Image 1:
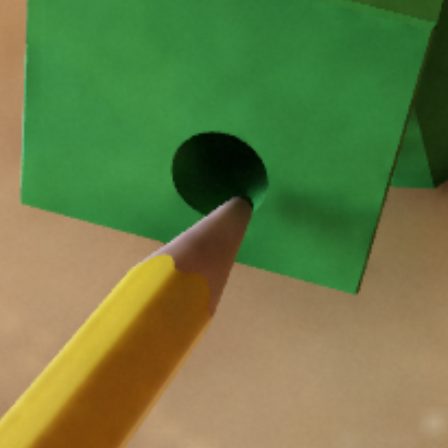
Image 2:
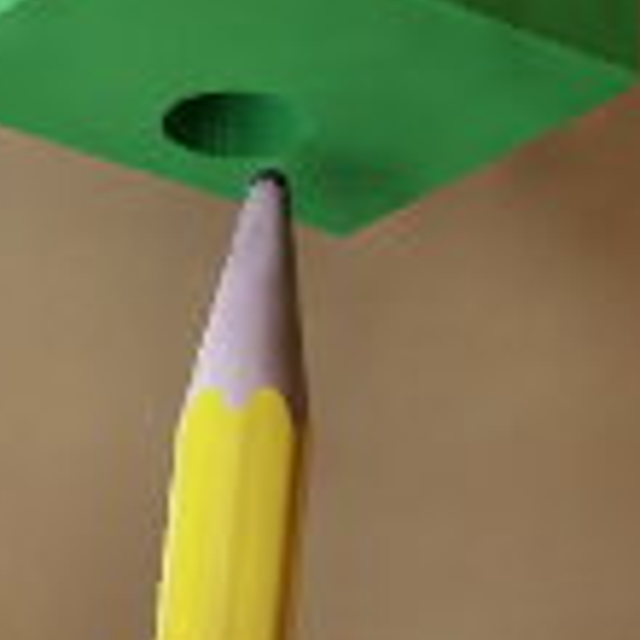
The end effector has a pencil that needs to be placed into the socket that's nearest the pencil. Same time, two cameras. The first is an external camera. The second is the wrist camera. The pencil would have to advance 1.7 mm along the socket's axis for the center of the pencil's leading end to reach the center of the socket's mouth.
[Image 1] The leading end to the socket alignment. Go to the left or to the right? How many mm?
left, 2.8 mm
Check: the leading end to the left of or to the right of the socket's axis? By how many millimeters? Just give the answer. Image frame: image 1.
right, 2.8 mm
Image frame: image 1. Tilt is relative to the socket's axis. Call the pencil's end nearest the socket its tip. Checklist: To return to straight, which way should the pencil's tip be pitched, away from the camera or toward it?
The tip should be pitched 4° toward the camera.
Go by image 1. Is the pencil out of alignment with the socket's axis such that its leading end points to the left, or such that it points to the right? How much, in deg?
right, 9°
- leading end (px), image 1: (245, 202)
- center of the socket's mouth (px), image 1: (219, 177)
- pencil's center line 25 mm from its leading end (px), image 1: (116, 369)
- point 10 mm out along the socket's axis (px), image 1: (188, 248)
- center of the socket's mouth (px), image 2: (237, 125)
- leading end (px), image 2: (271, 171)
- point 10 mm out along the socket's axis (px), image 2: (230, 294)
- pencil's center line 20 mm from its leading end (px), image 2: (235, 488)
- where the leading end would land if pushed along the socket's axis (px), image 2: (272, 142)
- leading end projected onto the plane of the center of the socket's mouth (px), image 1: (250, 190)
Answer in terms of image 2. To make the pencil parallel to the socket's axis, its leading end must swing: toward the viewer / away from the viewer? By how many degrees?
toward, 9°
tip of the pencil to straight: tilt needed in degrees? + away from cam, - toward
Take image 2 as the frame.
-9°
